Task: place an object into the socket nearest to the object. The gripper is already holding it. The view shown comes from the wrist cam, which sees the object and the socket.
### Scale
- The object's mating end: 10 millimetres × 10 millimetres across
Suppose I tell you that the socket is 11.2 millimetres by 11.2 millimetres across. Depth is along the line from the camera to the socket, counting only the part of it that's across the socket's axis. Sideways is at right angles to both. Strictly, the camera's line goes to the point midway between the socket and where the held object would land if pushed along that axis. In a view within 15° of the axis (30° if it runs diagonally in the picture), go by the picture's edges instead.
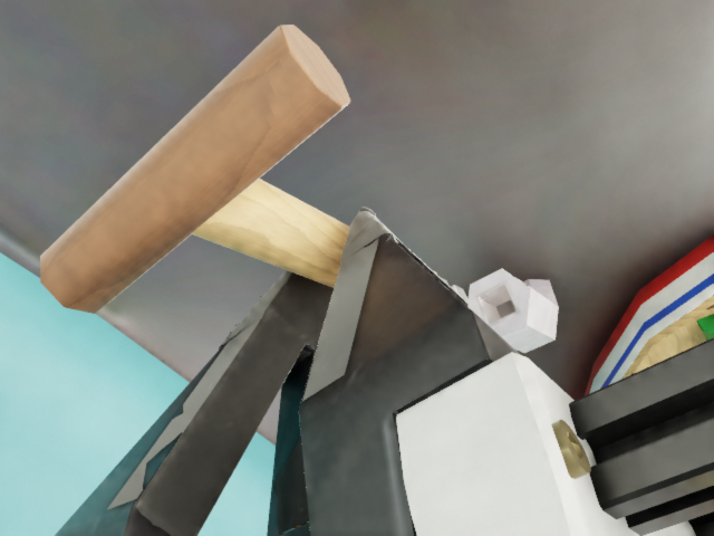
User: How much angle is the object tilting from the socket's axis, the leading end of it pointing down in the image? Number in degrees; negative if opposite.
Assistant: 0

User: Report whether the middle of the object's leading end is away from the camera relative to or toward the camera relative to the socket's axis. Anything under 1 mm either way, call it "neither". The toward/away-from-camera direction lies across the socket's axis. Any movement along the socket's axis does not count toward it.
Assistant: toward

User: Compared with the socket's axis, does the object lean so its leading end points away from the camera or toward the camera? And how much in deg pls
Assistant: 4° toward

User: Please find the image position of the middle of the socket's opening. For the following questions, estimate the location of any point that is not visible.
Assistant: (497, 304)

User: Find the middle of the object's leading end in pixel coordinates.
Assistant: (461, 312)

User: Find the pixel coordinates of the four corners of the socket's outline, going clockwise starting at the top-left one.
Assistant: (478, 297), (504, 284), (516, 311), (489, 324)

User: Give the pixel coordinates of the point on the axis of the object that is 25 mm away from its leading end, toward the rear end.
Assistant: (421, 294)

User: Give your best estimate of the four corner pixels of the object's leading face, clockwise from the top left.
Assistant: (445, 307), (467, 294), (477, 317), (455, 330)

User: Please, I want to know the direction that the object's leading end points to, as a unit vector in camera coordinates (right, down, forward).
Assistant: [0.58, 0.26, 0.77]

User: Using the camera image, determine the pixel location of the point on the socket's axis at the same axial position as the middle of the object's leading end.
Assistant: (460, 284)

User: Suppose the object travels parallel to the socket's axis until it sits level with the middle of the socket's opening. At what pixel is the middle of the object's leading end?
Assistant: (498, 328)
